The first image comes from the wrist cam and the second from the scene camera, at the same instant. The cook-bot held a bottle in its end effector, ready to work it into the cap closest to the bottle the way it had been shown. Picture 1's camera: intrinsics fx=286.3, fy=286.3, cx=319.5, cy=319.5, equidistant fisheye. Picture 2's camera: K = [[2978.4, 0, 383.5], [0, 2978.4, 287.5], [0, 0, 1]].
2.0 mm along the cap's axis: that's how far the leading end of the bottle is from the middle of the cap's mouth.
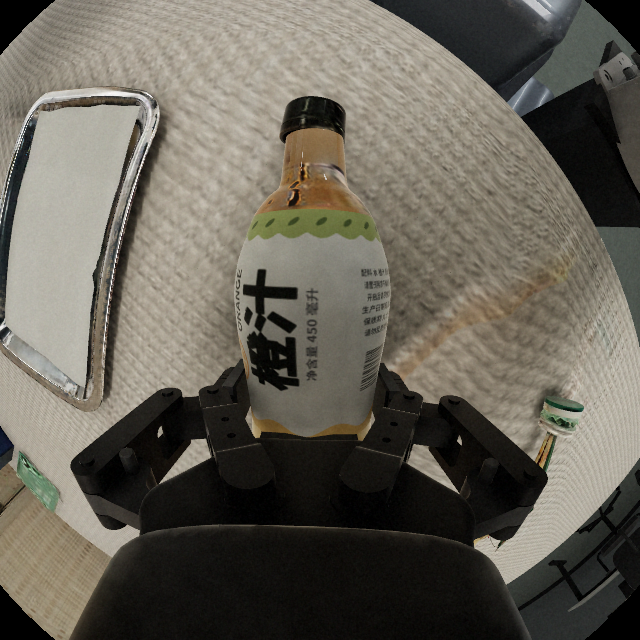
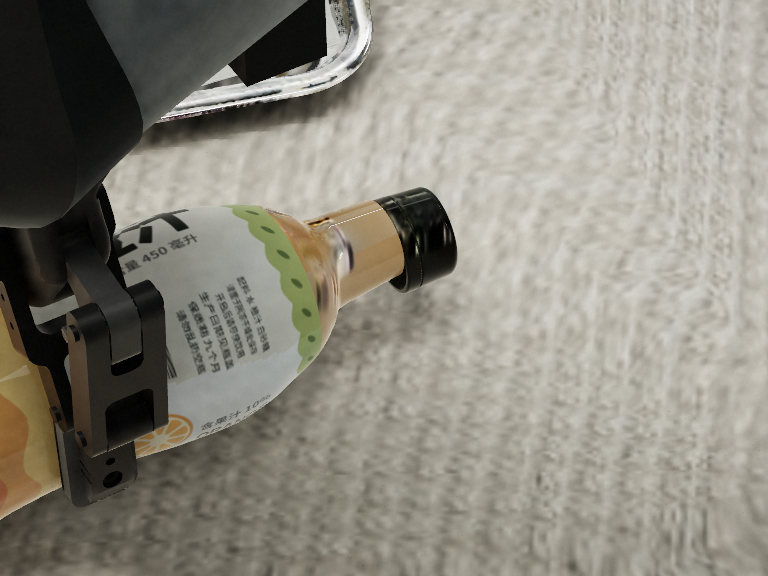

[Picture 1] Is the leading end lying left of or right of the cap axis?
right

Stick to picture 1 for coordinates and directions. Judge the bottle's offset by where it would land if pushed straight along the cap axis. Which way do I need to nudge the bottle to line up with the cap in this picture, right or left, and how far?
Left, 1.3 mm

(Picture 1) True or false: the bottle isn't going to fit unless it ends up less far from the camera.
False

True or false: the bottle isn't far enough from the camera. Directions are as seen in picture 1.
True

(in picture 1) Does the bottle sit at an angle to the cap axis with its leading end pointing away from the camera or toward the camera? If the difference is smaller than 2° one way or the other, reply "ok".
ok

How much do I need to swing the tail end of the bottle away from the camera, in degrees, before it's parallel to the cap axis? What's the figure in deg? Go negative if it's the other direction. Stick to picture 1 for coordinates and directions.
1
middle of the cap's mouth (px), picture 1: (311, 140)
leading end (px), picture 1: (314, 139)
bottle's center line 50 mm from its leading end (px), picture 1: (313, 244)
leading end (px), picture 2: (383, 237)
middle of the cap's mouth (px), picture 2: (387, 247)
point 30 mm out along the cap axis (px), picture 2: (302, 278)
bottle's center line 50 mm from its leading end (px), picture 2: (246, 297)
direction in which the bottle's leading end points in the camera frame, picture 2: [0.85, -0.38, 0.36]
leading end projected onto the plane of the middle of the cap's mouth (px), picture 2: (388, 235)
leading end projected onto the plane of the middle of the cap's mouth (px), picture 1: (315, 135)
